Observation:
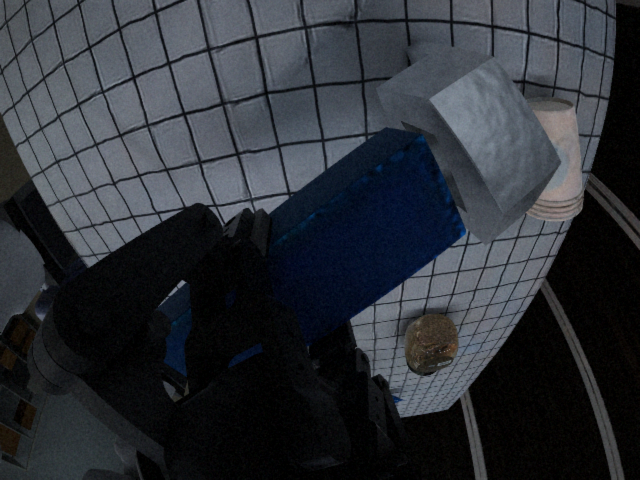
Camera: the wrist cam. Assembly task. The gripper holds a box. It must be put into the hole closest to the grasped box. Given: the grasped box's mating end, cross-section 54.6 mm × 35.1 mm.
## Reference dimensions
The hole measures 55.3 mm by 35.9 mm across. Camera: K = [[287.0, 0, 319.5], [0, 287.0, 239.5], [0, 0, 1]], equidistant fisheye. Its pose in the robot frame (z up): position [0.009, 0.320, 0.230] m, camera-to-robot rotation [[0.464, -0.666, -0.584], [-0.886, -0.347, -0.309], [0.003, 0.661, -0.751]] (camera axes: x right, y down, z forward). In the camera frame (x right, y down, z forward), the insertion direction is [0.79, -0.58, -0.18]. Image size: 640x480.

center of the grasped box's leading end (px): (429, 178)
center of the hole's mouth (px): (436, 167)
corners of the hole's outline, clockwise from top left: (400, 120), (434, 135), (468, 215), (436, 189)
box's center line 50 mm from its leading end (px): (344, 241)
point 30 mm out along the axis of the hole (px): (394, 198)
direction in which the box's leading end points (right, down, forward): [0.80, -0.59, -0.11]
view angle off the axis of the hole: 73 degrees
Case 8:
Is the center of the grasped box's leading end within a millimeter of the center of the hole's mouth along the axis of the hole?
no
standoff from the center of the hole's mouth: 13 mm
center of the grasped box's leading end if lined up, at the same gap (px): (417, 180)
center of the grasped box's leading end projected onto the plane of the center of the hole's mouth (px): (450, 162)
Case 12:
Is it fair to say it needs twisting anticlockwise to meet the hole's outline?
No
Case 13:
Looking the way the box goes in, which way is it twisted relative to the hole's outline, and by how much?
Counterclockwise, 7°
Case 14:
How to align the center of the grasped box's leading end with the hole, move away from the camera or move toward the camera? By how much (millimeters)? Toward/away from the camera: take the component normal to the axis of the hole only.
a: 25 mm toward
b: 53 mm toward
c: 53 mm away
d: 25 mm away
d
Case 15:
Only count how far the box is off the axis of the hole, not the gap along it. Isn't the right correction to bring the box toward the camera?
No
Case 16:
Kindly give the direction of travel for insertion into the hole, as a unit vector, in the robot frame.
[0.86, -0.44, -0.25]
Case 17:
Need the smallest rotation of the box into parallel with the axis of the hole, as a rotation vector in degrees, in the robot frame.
[-1, -4, 2]
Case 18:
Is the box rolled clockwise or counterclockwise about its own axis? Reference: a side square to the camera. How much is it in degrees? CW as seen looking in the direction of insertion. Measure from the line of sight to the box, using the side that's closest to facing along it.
clockwise, 30 degrees
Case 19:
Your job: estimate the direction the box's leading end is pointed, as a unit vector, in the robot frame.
[0.83, -0.47, -0.31]
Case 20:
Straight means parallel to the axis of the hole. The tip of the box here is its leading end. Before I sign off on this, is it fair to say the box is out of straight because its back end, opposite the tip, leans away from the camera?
No
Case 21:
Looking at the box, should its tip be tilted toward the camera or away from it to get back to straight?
toward
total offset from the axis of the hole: 25 mm
